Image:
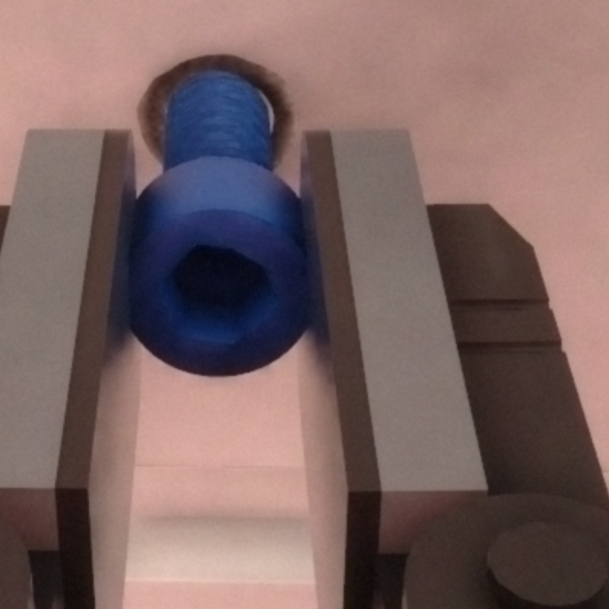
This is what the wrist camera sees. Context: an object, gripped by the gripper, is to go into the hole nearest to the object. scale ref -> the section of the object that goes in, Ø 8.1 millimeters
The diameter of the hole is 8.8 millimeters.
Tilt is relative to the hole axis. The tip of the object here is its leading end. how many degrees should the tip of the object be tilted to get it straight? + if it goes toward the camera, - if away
+9.7°
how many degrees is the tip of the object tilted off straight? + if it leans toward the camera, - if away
-9.7°
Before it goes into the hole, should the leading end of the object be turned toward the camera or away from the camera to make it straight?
toward
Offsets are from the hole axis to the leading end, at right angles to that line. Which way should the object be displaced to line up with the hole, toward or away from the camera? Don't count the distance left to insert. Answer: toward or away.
away
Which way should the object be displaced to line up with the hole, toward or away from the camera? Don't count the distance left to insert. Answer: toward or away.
away
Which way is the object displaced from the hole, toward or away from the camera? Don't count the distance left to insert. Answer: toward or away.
toward
